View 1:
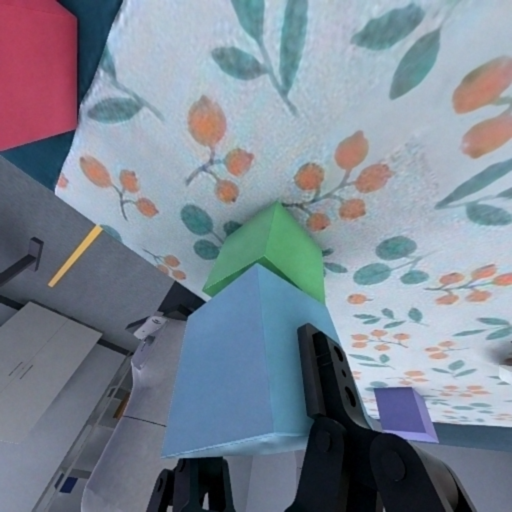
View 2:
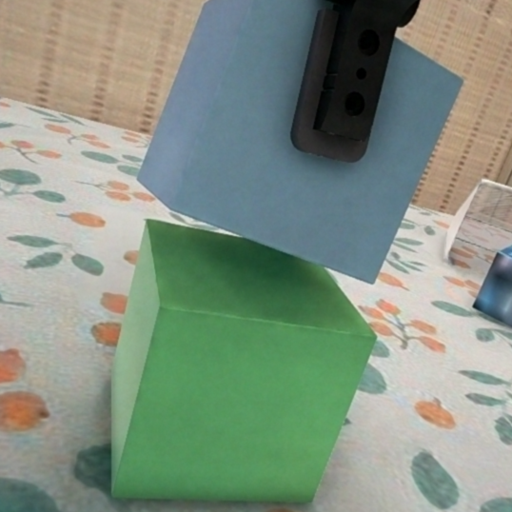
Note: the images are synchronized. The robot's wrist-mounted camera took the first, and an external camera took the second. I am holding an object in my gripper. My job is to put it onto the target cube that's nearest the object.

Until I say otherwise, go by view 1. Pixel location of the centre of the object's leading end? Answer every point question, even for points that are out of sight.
(258, 311)
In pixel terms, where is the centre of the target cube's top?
(261, 301)
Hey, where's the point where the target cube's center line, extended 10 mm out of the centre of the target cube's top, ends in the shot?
(259, 312)
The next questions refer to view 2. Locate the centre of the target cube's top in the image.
(252, 271)
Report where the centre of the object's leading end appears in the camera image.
(245, 228)
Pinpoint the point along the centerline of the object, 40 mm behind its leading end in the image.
(289, 120)
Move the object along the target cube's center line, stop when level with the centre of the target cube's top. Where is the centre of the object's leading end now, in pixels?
(235, 263)
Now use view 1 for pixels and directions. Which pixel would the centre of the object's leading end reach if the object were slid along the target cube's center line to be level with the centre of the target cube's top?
(261, 295)
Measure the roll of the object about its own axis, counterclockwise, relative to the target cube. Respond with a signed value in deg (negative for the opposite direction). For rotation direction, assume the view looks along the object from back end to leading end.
2
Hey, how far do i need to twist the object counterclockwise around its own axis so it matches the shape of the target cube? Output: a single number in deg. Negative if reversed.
-2
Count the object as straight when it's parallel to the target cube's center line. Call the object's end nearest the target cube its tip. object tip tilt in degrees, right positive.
-14
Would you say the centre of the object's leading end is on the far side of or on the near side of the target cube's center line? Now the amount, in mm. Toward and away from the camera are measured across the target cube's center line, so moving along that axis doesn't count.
near side, 7.3 mm
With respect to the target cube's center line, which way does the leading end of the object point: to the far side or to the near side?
far side
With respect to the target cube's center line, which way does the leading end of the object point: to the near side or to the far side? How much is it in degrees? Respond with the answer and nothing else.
far side, 2°
